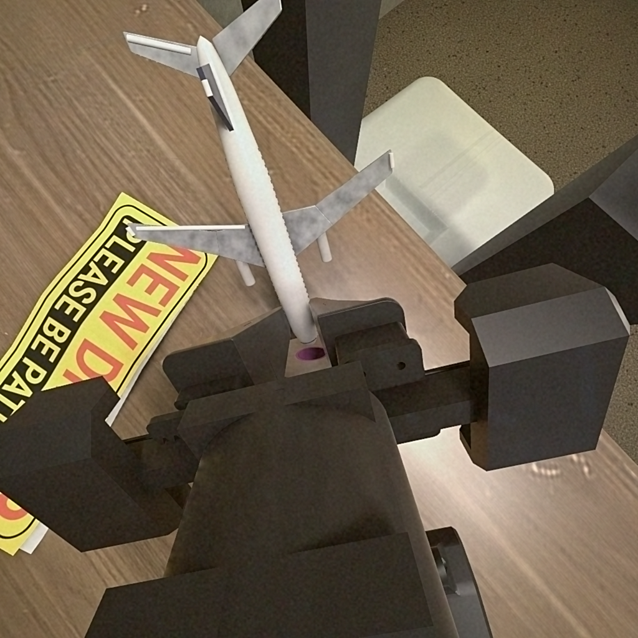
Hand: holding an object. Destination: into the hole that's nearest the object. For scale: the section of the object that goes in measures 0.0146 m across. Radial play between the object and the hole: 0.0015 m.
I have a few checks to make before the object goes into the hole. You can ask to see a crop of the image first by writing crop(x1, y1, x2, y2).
crop(250, 240, 390, 380)
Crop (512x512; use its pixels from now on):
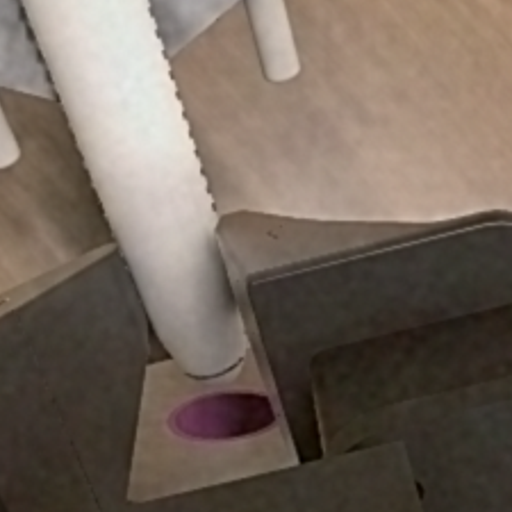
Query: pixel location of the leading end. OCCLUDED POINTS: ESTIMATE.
[222, 381]
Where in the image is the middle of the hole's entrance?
[227, 414]
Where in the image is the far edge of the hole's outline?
[225, 393]
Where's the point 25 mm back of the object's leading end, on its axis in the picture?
[179, 265]
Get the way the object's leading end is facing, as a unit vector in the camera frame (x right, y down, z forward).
[0.25, 0.77, 0.58]
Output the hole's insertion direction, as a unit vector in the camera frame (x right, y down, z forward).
[0.10, 0.94, 0.31]
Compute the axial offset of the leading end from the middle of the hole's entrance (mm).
4
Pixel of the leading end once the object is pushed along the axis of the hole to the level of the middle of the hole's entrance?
[225, 404]
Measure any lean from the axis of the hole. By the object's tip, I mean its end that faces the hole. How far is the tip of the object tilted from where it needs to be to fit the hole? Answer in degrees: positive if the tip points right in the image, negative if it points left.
+11°
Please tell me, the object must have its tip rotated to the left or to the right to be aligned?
To the left.
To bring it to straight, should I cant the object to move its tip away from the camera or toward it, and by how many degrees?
Tip toward the camera, 18°
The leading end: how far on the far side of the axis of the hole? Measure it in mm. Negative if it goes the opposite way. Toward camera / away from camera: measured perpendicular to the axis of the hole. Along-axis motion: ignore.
+4
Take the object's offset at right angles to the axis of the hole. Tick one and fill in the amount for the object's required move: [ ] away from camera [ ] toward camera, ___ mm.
Toward camera, 4 mm
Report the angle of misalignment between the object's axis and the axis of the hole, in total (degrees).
20
